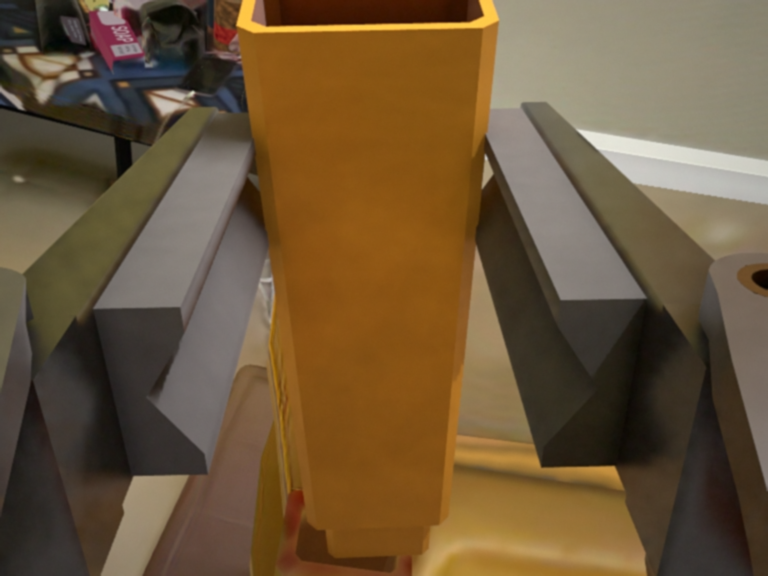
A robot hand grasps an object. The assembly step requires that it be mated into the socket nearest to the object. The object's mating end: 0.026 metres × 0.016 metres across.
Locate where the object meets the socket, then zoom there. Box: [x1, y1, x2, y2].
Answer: [130, 156, 550, 576]
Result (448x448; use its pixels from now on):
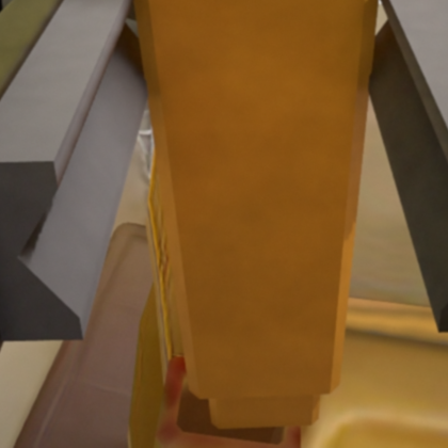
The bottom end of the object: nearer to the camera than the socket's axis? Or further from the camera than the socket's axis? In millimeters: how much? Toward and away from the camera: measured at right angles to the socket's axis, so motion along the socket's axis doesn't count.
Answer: 2 mm further
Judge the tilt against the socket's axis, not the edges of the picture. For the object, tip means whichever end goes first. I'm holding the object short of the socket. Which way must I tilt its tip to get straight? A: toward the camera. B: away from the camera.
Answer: A
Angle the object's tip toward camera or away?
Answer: toward
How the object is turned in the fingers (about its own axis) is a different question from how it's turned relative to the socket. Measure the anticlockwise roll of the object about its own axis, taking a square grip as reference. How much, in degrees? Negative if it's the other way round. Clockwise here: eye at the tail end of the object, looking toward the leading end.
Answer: +1
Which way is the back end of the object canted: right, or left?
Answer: It's canted left.
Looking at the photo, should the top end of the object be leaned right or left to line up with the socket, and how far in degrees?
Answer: Right, 9°
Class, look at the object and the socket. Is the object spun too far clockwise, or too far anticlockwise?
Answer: anticlockwise
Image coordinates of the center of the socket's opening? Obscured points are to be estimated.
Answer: (233, 406)
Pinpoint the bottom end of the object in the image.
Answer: (264, 396)
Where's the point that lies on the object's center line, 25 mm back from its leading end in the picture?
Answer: (263, 339)
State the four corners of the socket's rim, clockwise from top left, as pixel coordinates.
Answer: (184, 368), (288, 383), (285, 446), (174, 431)
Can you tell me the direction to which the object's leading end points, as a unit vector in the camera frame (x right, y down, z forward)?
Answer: [0.00, 0.73, 0.68]
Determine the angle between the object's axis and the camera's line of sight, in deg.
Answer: 29
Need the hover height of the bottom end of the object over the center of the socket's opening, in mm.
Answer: 5
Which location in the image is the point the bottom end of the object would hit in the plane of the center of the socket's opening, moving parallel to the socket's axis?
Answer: (261, 407)
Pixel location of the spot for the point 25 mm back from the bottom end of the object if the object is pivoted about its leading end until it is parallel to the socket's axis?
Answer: (281, 339)
